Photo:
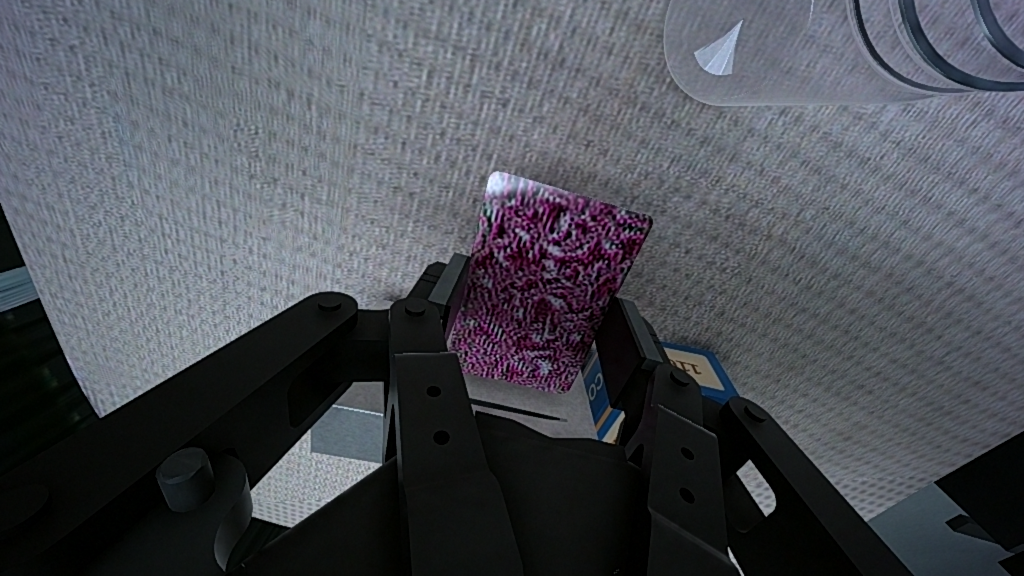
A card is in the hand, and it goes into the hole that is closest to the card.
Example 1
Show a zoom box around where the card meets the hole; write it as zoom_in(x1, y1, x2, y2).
zoom_in(340, 190, 650, 500)
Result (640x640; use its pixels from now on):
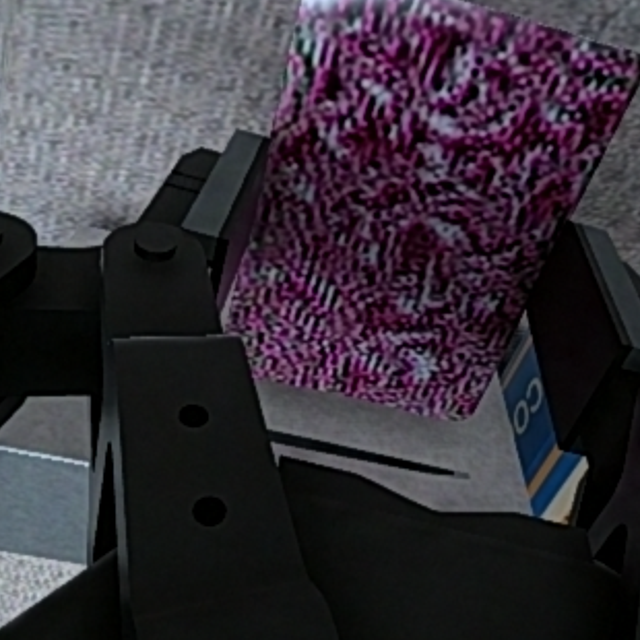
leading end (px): [345, 397]
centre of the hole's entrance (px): [324, 446]
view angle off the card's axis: 47°
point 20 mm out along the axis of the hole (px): [350, 379]
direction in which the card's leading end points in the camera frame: [-0.26, 0.84, 0.47]
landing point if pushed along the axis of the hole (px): [335, 422]
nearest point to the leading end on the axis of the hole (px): [334, 421]

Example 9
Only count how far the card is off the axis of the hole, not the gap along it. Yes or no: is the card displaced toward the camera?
No
